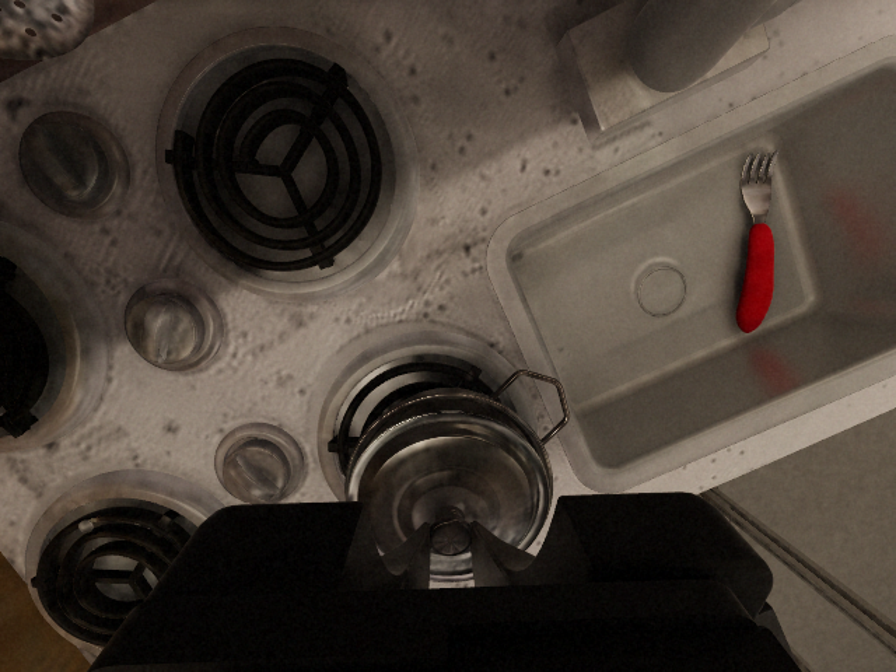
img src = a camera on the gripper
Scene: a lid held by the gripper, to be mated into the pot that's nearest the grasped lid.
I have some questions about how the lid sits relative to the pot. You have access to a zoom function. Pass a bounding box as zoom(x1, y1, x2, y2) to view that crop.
zoom(180, 262, 590, 672)
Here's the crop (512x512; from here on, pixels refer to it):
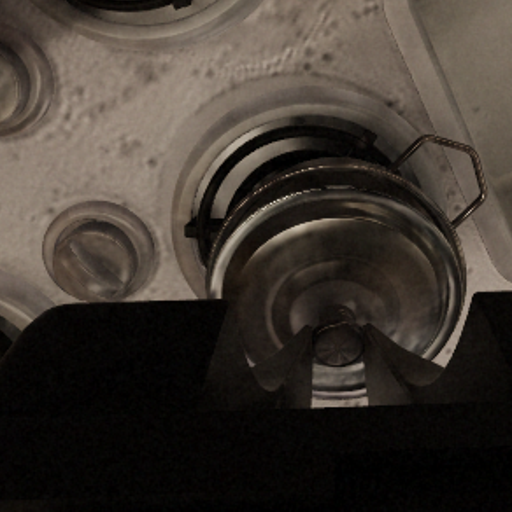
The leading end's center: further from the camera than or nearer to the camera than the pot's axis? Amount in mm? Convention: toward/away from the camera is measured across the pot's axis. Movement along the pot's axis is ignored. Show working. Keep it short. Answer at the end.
Leading end at (336, 298), pot at (337, 288)
Gap along the axis ≈ 7.4 mm
Pushed straight in, it lands at (335, 286)
Its miss has a component of 1.8 px nearer to the camera
Scale that way ≈ 2.38 px/mm
Offset = 1.8 / 2.38 = 0.8 mm
Final answer: Nearer, 0.8 mm
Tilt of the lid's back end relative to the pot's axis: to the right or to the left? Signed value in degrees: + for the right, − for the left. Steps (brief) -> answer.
Leading end at (336, 298)
20 mm back along its center line: (337, 344)
If it were straight, that would be at (338, 339)
The difference has a component of 0.3 px to the left
At about 3.14 px/mm, that's 0.3 / 3.14 = 0.1 mm
Its back end leans asin(0.1 / 20) = 0° that way
Final answer: 0
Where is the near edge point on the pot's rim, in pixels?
(332, 168)
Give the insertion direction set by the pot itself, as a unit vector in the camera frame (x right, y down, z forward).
[-0.02, -0.16, 0.99]
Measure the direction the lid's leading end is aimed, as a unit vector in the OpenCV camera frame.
[-0.02, -0.25, 0.97]
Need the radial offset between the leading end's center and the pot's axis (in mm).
0.9 mm
